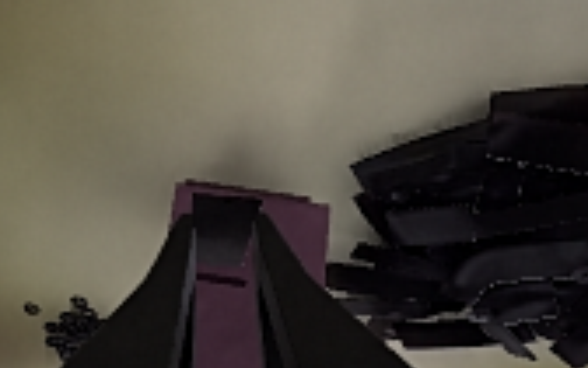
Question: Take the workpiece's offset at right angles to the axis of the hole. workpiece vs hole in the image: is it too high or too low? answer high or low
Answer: high
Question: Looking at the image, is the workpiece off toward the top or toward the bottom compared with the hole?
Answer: It's off toward the top of the image.
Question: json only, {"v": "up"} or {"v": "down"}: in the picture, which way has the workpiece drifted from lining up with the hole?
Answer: {"v": "up"}
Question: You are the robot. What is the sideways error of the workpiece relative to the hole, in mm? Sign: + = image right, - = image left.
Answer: -2 mm
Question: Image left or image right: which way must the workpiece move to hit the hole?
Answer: Image right
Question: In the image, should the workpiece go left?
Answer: No
